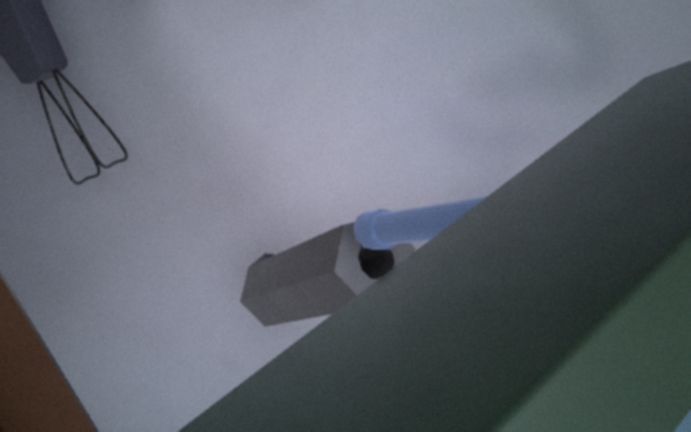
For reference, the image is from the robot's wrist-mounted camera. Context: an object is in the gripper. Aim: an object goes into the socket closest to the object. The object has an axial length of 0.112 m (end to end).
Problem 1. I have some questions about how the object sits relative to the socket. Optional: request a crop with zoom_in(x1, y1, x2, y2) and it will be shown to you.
zoom_in(270, 150, 450, 330)
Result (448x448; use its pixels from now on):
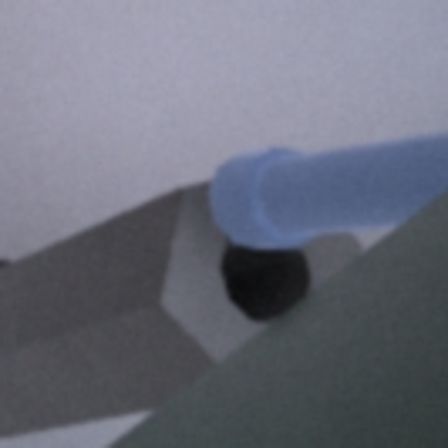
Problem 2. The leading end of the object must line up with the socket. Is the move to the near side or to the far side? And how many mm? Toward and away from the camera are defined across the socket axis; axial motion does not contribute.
2 mm to the far side
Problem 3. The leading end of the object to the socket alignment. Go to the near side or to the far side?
far side
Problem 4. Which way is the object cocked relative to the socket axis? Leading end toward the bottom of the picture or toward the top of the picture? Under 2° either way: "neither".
up
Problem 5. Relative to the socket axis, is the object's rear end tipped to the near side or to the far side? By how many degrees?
6° to the near side
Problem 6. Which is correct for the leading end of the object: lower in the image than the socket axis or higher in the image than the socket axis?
higher
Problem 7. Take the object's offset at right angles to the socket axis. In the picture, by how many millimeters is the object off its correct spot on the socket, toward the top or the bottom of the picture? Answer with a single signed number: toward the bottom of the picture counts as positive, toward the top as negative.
-6 mm
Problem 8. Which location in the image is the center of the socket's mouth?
[265, 274]
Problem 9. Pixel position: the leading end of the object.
[246, 201]
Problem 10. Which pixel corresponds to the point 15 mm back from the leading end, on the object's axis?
[332, 191]
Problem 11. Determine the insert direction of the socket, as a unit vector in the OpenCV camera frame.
[-0.42, 0.20, 0.89]
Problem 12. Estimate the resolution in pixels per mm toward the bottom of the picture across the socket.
12.7
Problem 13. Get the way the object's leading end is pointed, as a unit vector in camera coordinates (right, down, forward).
[-0.36, 0.07, 0.93]
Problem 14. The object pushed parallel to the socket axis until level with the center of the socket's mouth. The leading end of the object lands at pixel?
[222, 211]
